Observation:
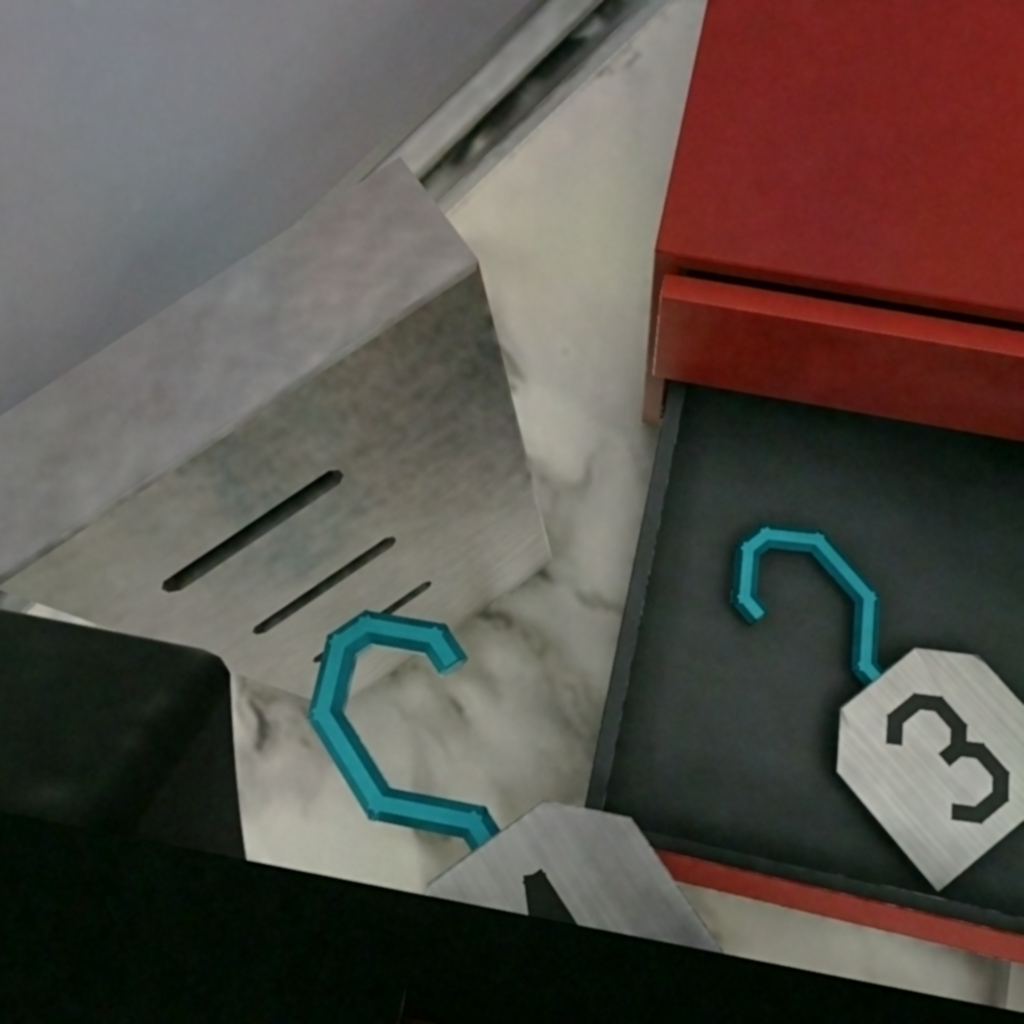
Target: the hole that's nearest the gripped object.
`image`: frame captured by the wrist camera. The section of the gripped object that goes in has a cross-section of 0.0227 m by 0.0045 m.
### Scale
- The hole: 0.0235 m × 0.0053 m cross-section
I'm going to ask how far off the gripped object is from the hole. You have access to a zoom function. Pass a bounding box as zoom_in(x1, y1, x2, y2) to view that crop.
zoom_in(140, 390, 660, 910)
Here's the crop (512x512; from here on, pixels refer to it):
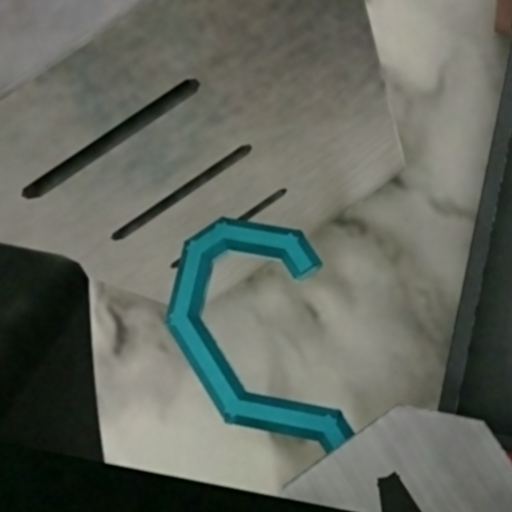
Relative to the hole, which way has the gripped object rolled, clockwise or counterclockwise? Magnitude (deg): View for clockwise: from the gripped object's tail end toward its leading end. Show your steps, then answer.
Across its leading end, its midline runs from (176, 248) to (230, 211)
Matched to the hole, that would run from (177, 248) to (230, 211)
So it's rolled about 2° clockwise
Answer: clockwise, 2°
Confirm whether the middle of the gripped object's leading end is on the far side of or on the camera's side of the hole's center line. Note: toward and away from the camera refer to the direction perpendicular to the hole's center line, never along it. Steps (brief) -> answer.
Leading end at (204, 230), hole at (182, 192)
Gap along the axis ≈ 5.9 mm
Pushed straight in, it lands at (182, 196)
Its miss has a component of 3.3 px away from the camera
Scale that way ≈ 2.07 px/mm
Offset = 3.3 / 2.07 = 1.6 mm
Answer: far side
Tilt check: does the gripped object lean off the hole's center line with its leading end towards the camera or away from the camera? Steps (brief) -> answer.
If it were straight, the gripped object would be seen about 75° from end-on
It's seen about 72° from end-on
Its tail end leans 75 - 72 = 3° towards the camera, so its leading end points away from the camera
Answer: away
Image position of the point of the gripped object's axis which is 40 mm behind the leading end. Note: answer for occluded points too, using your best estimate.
(361, 476)
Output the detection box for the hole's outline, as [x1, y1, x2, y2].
[106, 141, 254, 242]
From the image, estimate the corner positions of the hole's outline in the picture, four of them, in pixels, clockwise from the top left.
(106, 237), (247, 141), (254, 150), (118, 242)
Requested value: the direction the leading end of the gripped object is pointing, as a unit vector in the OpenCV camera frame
[-0.56, -0.77, 0.30]
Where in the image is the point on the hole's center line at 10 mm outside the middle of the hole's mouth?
(219, 250)
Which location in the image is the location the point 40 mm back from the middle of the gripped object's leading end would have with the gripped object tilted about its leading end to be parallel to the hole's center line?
(362, 476)
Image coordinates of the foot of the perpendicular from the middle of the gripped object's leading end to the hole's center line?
(204, 226)
